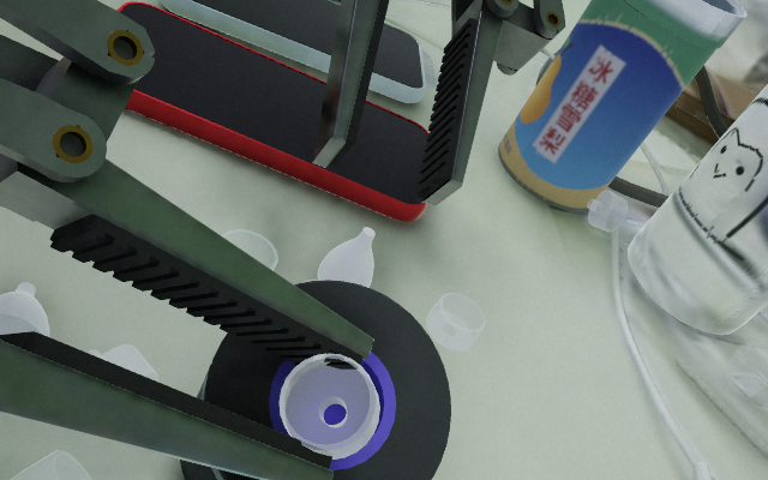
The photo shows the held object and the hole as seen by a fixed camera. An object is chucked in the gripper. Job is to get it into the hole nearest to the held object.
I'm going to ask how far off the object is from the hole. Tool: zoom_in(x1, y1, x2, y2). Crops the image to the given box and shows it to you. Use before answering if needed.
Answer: zoom_in(250, 260, 470, 480)
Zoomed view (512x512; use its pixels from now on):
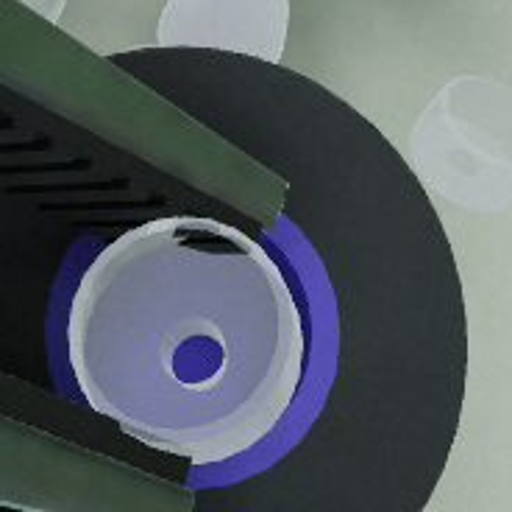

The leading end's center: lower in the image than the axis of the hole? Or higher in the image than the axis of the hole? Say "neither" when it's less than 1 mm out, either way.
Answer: Lower

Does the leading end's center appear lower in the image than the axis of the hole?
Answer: Yes

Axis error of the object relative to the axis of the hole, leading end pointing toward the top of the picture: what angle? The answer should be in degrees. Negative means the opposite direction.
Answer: -5

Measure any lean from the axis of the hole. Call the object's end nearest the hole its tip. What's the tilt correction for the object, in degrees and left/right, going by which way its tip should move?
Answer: 19° left

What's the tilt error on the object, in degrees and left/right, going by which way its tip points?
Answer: 19° right
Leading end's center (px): [199, 362]
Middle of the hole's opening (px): [196, 329]
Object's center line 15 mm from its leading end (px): [182, 330]
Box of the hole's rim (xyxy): [75, 208, 312, 457]
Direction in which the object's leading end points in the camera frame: [0.03, 0.41, 0.91]
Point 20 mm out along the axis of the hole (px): [245, 306]

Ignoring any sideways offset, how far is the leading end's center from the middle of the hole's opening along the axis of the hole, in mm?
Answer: Unclear when looking along the axis: about 1 to 19 mm. A look from the side would settle it.
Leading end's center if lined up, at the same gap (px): [219, 319]
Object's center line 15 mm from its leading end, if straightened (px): [238, 347]
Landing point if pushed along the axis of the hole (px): [176, 370]
